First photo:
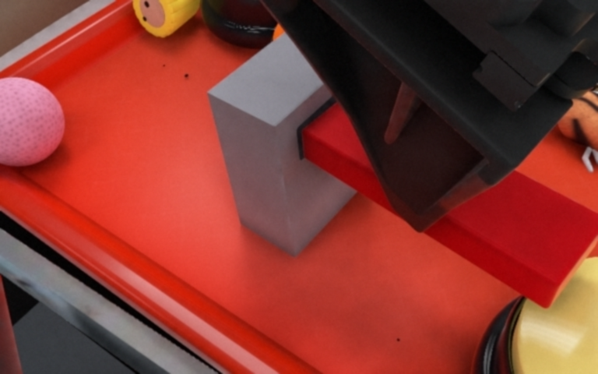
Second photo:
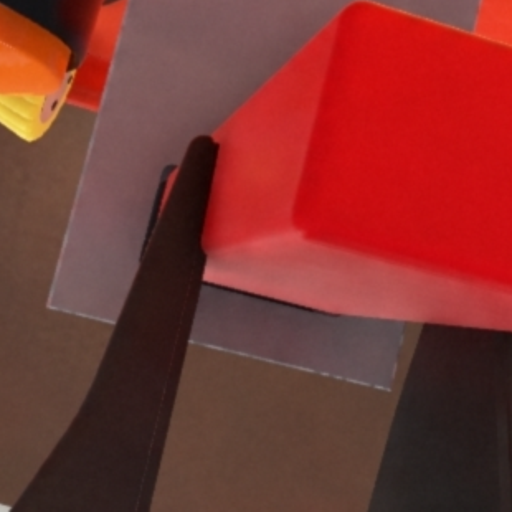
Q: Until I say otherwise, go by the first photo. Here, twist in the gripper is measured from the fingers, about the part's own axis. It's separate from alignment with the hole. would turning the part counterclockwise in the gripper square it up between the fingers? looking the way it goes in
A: yes
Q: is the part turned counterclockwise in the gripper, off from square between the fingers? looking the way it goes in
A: no
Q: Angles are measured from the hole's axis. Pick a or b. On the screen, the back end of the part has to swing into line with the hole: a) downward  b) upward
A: b
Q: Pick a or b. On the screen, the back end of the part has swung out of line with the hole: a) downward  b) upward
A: a
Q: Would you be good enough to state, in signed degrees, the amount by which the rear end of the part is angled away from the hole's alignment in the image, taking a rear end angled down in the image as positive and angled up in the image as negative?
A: +4°
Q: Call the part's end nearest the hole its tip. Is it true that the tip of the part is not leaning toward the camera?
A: Yes
